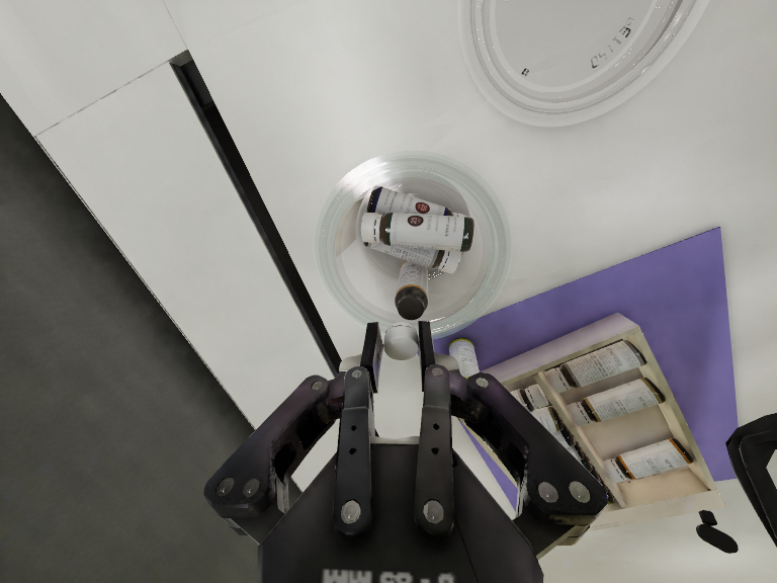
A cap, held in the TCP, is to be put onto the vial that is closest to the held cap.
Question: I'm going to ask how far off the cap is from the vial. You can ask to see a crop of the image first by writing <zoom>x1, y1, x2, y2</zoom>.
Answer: <zoom>360, 260, 470, 370</zoom>
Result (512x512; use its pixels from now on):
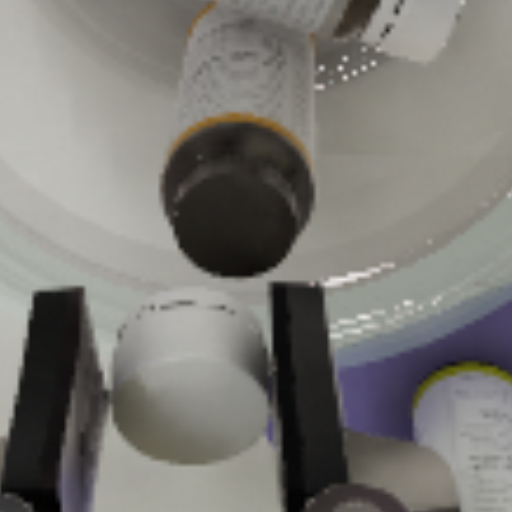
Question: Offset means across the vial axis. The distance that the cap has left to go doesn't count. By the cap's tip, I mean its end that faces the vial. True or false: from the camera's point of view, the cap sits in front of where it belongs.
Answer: False
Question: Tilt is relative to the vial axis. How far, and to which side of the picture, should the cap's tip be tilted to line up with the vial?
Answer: 5° to the right
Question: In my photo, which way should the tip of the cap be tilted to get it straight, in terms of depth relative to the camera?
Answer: Away from the camera
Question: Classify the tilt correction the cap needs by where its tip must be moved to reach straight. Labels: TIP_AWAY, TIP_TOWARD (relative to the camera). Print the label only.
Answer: TIP_AWAY
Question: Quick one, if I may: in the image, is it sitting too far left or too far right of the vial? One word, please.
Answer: left
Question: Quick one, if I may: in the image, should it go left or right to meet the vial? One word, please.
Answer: right
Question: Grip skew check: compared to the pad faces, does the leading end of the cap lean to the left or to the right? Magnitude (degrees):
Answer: Left, 1 degree
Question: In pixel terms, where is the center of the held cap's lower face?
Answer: (190,341)
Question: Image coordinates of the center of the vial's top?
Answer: (234,227)
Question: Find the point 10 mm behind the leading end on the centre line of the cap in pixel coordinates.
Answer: (190,394)
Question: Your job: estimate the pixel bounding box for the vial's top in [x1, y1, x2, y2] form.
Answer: [173, 173, 295, 278]
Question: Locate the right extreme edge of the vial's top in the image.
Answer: (296,234)
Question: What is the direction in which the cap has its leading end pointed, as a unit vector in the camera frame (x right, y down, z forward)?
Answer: [0.03, -0.59, 0.81]
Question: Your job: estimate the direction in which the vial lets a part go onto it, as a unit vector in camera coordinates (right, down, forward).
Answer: [0.12, -0.46, 0.88]
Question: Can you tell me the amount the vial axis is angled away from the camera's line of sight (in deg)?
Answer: 31 degrees
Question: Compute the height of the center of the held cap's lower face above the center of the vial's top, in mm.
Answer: 16.9 mm
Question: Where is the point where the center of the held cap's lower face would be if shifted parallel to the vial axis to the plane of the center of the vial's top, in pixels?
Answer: (199,275)
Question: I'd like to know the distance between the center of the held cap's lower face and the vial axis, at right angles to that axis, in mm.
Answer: 10.2 mm
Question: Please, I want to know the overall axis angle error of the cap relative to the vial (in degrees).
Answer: 10 degrees
